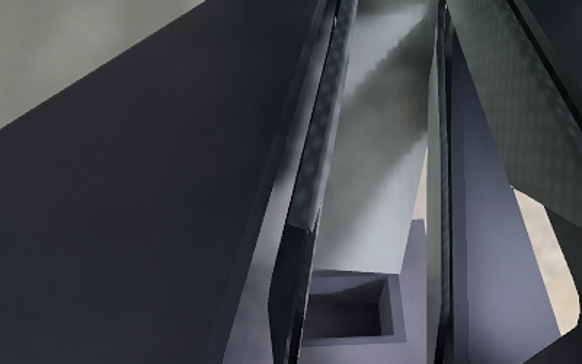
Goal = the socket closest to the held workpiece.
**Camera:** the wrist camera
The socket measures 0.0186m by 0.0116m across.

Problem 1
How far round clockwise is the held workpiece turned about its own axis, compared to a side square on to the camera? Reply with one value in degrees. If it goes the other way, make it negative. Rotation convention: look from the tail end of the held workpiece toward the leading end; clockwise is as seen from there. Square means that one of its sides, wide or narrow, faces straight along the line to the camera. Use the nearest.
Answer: -7
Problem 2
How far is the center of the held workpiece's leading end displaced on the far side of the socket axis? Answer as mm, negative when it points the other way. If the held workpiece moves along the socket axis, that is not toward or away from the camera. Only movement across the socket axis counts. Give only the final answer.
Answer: 7
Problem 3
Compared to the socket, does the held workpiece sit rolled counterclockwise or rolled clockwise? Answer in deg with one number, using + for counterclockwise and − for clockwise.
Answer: -5
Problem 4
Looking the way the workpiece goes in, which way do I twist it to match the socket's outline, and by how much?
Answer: Counterclockwise, 5°
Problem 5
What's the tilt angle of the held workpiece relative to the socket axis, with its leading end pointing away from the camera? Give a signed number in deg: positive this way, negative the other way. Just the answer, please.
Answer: -18
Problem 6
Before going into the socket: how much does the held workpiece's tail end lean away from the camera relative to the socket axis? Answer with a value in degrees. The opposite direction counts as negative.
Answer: 18
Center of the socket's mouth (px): [342, 306]
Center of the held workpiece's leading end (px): [355, 253]
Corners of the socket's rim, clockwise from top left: [292, 278], [387, 275], [394, 335], [291, 339]
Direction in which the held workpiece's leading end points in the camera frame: [-0.14, 0.86, 0.48]
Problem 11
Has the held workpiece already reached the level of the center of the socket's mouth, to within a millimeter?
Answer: No
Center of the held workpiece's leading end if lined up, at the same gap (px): [346, 288]
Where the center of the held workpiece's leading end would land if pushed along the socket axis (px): [351, 272]
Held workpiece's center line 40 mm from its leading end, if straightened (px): [389, 112]
